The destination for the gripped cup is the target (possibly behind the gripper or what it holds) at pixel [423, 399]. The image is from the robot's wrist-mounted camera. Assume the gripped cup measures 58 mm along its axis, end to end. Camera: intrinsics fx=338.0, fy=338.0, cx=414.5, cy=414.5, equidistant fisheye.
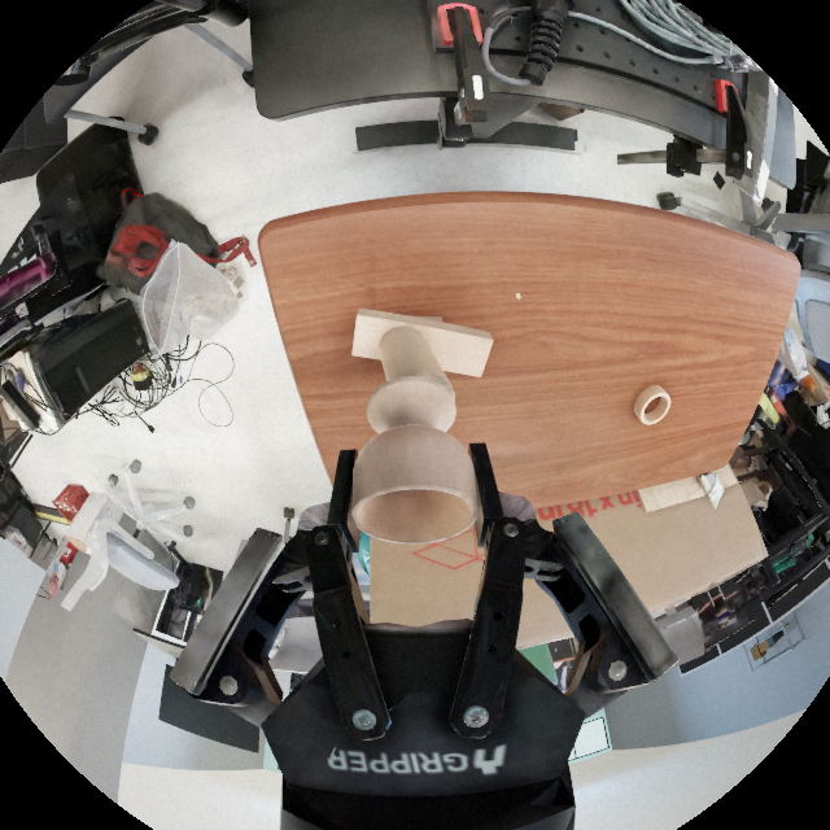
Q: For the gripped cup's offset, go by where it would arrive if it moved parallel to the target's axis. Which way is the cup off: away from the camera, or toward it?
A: toward

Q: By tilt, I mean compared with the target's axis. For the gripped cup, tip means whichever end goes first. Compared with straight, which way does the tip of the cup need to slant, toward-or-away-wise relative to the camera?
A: Away from the camera

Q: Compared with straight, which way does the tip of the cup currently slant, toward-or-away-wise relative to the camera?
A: Toward the camera

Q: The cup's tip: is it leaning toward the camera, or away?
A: toward

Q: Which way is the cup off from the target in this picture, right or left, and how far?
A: Left, 6.2 mm

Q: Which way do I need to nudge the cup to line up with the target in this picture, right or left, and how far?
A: Right, 6.2 mm
